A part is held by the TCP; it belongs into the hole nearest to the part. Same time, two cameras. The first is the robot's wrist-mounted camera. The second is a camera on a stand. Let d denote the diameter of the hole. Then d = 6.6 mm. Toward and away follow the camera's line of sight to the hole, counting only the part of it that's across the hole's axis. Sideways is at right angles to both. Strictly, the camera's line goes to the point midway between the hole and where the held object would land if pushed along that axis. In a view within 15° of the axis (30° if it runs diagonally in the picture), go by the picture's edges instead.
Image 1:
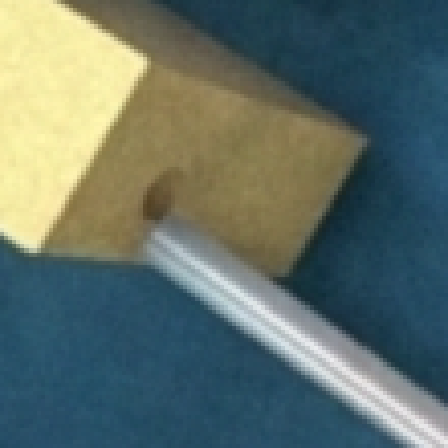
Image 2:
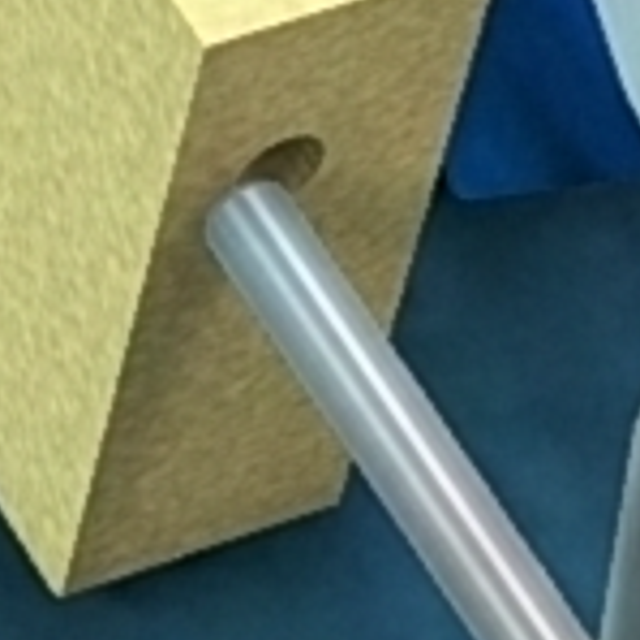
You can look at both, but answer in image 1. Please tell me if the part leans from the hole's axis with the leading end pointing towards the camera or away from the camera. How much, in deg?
away, 3°
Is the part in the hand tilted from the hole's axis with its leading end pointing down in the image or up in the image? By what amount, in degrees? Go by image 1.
up, 3°
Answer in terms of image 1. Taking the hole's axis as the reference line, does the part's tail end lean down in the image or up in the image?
down
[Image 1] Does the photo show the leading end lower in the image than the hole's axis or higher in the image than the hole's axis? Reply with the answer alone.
lower
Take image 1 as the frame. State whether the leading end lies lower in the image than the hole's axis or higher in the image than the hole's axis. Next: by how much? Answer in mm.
lower, 4.0 mm
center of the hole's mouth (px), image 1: [163, 193]
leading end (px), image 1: [157, 234]
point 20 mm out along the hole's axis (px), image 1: [317, 292]
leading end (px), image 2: [240, 207]
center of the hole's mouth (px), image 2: [278, 172]
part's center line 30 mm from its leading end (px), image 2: [469, 545]
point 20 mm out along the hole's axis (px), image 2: [434, 404]
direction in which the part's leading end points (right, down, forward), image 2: [-0.42, -0.69, 0.60]
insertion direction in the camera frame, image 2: [-0.44, -0.72, 0.54]
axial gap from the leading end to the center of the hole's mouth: 2.0 mm
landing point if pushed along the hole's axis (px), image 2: [225, 185]
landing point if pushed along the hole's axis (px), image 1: [142, 224]
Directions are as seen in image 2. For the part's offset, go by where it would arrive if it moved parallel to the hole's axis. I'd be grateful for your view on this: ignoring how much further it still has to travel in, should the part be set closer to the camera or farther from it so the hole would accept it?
farther
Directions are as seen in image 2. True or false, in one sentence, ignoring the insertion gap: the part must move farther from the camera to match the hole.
True, it must move farther from the camera.
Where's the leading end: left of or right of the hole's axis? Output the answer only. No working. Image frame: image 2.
left
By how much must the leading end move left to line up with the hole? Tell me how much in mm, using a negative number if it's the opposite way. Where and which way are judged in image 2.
-3.2
